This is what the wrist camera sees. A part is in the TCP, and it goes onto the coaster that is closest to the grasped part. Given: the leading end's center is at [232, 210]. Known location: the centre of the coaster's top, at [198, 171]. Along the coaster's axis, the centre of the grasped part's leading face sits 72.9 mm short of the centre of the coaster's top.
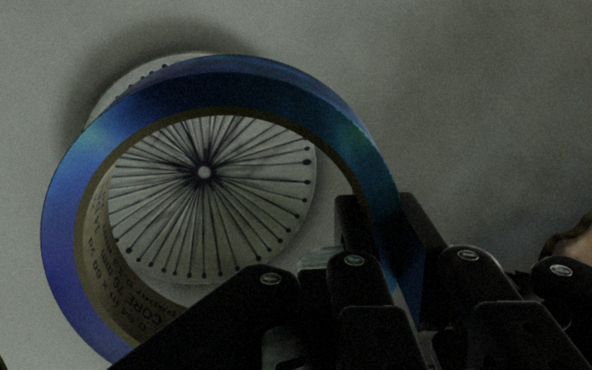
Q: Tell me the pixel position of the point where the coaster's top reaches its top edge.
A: [195, 50]

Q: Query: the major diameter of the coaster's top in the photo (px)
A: 242

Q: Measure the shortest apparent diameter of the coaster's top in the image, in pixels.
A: 233

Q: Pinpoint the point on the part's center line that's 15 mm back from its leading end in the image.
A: [228, 233]

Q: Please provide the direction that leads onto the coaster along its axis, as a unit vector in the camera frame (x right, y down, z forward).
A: [-0.11, -0.14, 0.98]

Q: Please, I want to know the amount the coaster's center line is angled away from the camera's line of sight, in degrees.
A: 13.0

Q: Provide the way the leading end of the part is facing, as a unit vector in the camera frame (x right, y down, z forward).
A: [-0.06, -0.30, 0.95]

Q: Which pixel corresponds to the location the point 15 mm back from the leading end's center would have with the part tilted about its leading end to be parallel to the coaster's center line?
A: [231, 225]

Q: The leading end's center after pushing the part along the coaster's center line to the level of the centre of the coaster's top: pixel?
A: [235, 163]

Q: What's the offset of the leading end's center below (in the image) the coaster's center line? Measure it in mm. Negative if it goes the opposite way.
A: -3.4

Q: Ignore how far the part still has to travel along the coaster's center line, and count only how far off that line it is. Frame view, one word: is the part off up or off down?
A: up

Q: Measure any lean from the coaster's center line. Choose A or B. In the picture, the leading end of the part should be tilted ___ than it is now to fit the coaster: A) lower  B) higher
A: A
